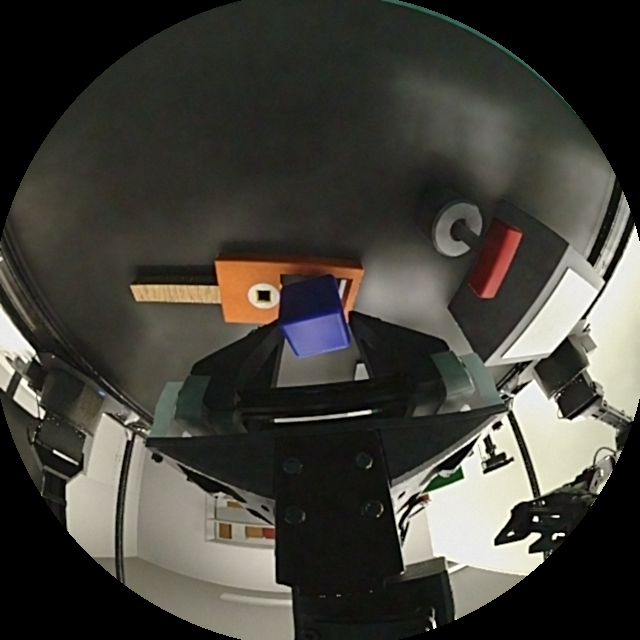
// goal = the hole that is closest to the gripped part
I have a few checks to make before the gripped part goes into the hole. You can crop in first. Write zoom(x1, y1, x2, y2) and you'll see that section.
zoom(240, 230, 390, 380)
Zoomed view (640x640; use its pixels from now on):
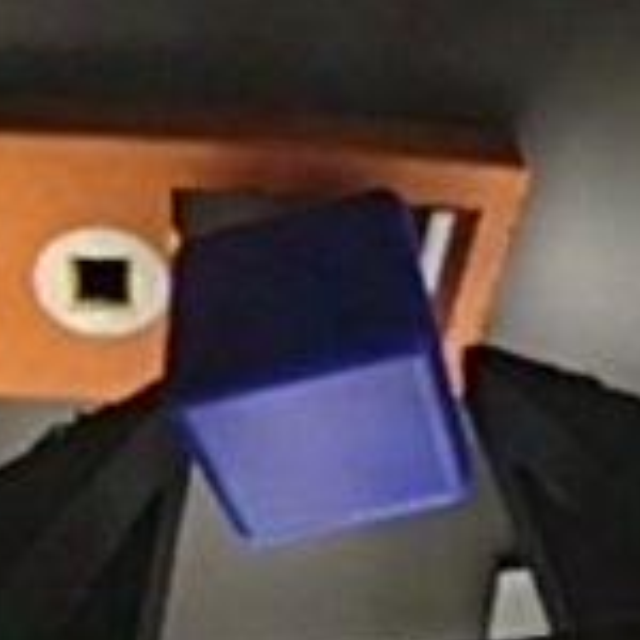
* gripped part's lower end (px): (310, 289)
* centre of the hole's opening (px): (313, 295)
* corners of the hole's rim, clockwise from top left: (171, 186), (481, 209), (431, 385), (164, 373)
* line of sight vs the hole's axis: 39.5 degrees
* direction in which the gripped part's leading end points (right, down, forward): [-0.09, -0.69, 0.72]
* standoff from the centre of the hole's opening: 0.52 cm
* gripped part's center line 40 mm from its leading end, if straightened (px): (326, 456)
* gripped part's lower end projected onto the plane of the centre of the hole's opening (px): (309, 271)
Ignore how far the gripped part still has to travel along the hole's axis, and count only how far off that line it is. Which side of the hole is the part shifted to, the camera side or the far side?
The camera side, 5.8 mm.
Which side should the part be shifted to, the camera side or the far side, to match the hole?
The far side, 5.8 mm.
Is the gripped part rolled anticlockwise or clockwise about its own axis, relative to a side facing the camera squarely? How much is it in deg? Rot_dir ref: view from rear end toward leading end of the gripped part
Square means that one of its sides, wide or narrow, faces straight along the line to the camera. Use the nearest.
anticlockwise, 10.8 degrees
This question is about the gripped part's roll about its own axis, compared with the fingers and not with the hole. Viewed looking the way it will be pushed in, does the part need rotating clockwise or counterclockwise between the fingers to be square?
clockwise
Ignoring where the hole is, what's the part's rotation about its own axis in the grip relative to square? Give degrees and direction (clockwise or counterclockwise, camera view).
10.9° counterclockwise
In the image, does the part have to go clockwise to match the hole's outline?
Yes.
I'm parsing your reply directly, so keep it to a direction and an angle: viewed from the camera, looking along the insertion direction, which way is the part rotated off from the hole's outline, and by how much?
counterclockwise 22.4°
